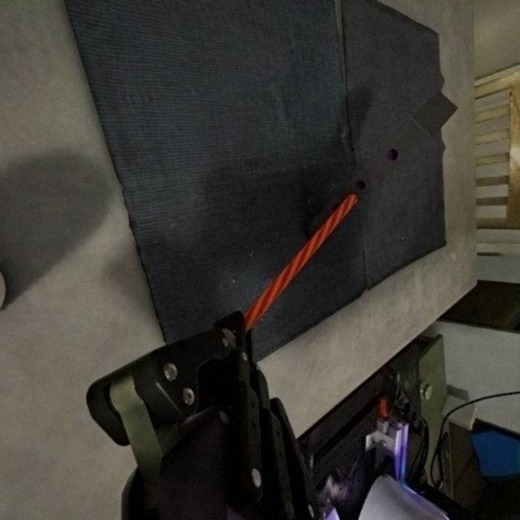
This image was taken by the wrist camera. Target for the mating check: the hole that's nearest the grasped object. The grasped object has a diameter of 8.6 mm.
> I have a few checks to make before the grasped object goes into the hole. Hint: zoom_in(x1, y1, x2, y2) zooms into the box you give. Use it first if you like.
zoom_in(310, 160, 410, 260)
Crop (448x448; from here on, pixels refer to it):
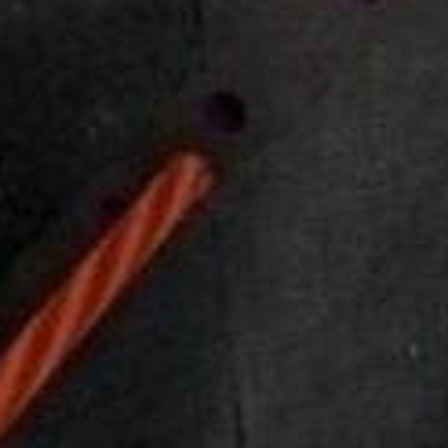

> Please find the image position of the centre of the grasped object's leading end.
(191, 171)

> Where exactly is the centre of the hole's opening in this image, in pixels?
(223, 111)

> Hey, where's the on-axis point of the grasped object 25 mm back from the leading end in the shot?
(133, 239)

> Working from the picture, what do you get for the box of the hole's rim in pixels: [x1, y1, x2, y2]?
[201, 89, 247, 133]

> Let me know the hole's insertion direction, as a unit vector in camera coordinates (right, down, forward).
[0.64, -0.63, 0.44]

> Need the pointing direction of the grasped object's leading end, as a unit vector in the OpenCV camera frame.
[0.61, -0.63, 0.48]

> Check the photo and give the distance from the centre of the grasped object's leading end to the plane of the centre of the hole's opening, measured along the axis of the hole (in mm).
23.6

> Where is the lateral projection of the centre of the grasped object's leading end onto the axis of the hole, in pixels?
(168, 169)

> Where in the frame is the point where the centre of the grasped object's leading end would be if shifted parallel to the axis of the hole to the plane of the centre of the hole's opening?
(246, 112)

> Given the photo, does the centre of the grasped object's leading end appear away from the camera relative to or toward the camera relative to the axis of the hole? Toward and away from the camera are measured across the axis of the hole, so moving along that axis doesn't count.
toward

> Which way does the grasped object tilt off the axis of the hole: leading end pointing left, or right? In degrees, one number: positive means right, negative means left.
-1.7

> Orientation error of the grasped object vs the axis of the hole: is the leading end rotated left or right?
left

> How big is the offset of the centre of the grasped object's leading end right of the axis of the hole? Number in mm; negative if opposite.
+3.7

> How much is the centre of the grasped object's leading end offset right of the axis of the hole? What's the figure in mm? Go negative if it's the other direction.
+3.7
